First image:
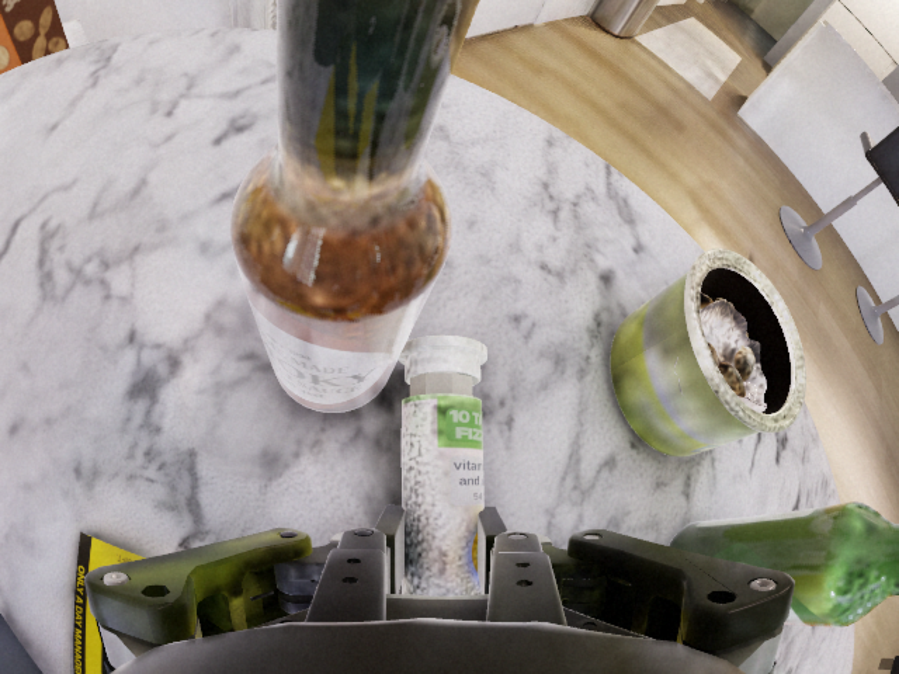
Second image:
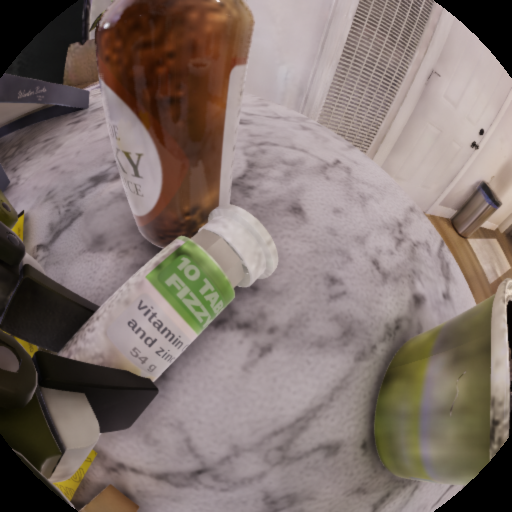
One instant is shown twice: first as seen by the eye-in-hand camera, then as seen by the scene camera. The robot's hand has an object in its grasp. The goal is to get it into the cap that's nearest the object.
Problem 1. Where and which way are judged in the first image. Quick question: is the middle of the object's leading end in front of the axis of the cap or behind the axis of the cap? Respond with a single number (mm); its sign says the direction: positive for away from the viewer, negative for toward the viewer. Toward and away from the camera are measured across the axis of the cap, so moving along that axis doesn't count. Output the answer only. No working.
-2.6
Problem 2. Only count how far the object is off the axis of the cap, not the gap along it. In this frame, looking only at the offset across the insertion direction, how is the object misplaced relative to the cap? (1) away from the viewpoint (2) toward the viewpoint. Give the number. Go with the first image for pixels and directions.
2
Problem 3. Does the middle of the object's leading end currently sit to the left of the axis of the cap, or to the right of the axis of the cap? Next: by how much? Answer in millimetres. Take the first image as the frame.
0.3 mm left
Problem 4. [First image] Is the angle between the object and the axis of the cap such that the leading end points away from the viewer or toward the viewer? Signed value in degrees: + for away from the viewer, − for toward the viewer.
-1
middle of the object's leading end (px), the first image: x=441, y=379
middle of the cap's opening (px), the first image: x=442, y=381
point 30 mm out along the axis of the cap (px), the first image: x=442, y=461
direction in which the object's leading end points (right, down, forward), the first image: [-0.01, -0.94, 0.33]
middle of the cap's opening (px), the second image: x=222, y=259
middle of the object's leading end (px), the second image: x=220, y=255
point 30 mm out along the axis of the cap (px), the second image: x=162, y=315
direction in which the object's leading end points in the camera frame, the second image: [0.62, -0.62, 0.48]
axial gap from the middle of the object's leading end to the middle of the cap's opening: 0.2 mm
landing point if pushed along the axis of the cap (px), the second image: x=220, y=254
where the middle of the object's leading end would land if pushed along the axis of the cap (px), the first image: x=441, y=379
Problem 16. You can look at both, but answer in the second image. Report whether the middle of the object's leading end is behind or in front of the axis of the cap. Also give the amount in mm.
1.9 mm in front
